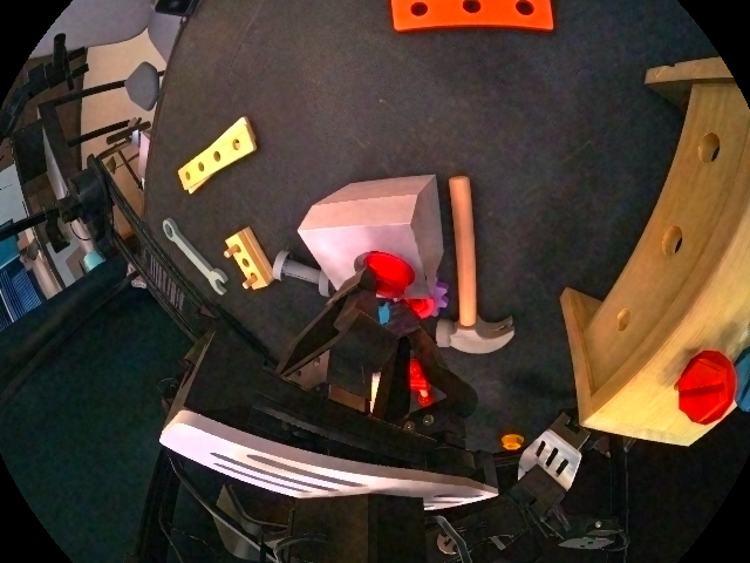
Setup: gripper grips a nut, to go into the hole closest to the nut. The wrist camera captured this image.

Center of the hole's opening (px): (382, 271)
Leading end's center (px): (389, 270)
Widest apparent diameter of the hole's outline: 60 px
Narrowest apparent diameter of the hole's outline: 35 px
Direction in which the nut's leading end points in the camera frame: [0.32, -0.82, 0.48]
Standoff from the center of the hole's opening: 1.7 mm
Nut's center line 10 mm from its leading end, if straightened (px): (385, 282)
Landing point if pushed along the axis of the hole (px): (389, 267)

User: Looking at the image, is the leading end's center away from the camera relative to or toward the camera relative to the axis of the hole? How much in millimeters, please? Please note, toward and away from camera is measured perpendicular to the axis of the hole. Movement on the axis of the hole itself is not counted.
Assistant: 6.2 mm toward

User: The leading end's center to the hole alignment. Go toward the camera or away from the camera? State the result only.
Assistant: Away

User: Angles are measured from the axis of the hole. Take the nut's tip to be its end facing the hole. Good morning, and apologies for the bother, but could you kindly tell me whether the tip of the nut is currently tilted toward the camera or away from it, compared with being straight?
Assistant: Toward

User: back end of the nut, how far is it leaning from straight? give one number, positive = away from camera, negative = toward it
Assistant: +5°
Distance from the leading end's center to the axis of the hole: 7.2 mm
